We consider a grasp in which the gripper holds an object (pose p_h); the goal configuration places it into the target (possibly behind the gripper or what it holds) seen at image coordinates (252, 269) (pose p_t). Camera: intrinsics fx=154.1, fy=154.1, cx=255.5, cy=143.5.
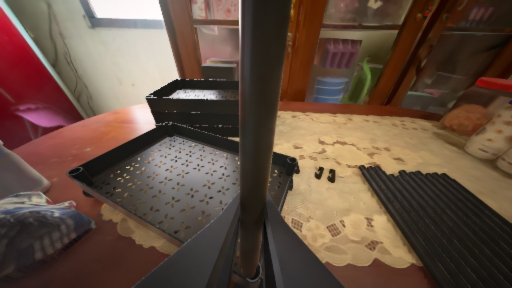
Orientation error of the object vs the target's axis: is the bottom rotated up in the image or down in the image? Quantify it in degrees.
Down, 6°

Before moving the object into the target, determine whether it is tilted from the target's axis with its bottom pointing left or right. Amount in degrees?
Left, 1°

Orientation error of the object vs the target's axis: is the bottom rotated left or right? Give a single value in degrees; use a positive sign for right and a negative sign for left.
-1
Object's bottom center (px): (248, 269)
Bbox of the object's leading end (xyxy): [241, 261, 255, 278]
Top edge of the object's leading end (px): (248, 261)
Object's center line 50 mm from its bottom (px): (250, 238)
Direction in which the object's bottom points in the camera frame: [-0.05, 0.87, 0.50]

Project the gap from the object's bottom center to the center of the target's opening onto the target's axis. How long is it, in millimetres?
Hard to tell at this size: probably 0 to 10 mm. A closer look would help.
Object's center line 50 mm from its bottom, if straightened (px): (248, 246)
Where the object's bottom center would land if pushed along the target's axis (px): (248, 270)
